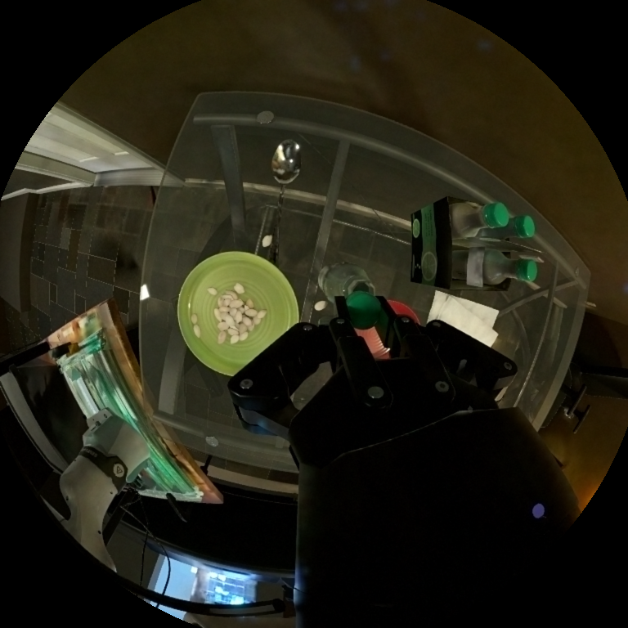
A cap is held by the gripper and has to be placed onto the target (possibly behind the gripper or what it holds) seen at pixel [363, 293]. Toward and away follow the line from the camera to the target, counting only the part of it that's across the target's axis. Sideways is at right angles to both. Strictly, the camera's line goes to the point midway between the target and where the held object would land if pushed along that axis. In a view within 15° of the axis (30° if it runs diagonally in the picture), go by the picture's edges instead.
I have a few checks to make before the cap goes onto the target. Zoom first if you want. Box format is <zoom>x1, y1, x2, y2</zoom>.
<zoom>290, 260, 390, 360</zoom>
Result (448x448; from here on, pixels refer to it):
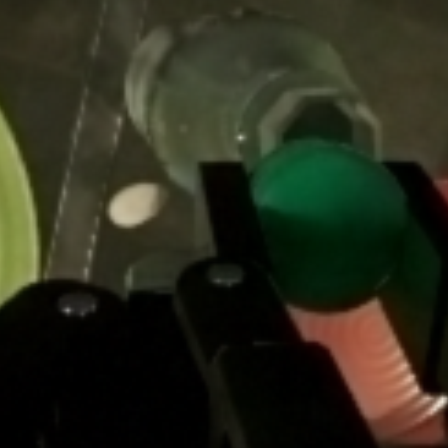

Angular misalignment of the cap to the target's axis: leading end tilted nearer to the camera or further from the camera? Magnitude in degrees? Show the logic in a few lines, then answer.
If it were straight, the cap would be seen about 18° from end-on
It's seen about 14° from end-on
Its tail end leans 18 - 14 = 4° nearer to the camera, so its leading end points further from the camera
Answer: 4° further

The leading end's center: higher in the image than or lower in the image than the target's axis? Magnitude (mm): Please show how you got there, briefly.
Leading end at (311, 215), target at (329, 149)
Gap along the axis ≈ 10.0 mm
Pushed straight on, it lands at (297, 204)
Its miss has a component of 63.9 px toward the bottom of the picture
Scale that way ≈ 5.83 px/mm
Offset = 63.9 / 5.83 = 11.0 mm
Answer: 11.0 mm lower

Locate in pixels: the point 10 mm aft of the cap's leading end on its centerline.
(323, 226)

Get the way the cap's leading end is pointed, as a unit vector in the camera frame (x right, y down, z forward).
[0.01, -0.18, 0.98]

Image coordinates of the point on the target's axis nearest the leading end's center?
(345, 157)
